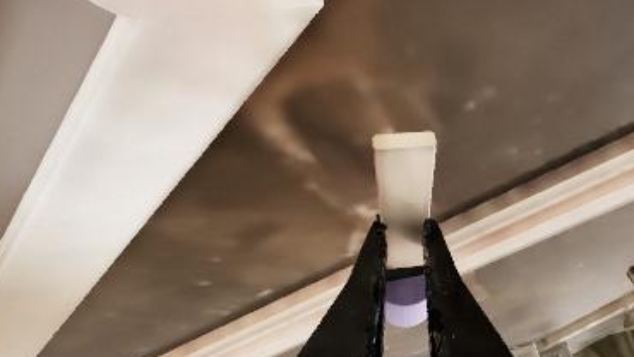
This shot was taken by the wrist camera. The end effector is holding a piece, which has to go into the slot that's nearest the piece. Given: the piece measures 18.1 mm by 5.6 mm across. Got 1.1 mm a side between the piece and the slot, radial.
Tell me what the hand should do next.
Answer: Twist the piece 5.7 degrees counterclockwise, as seen from its tail end. Then slide it straight in.

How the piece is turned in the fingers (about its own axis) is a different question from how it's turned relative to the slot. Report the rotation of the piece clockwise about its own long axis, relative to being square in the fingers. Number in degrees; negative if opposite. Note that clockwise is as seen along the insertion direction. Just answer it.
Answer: -4.9

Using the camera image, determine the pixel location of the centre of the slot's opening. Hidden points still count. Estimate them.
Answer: [405, 269]

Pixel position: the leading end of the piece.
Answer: [404, 261]

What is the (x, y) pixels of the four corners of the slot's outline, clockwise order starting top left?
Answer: [382, 265], [424, 257], [428, 272], [385, 281]

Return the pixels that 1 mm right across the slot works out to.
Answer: 2.1

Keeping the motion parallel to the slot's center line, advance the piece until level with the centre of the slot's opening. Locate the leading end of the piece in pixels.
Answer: [404, 268]

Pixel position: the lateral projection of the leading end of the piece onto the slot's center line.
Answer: [405, 261]
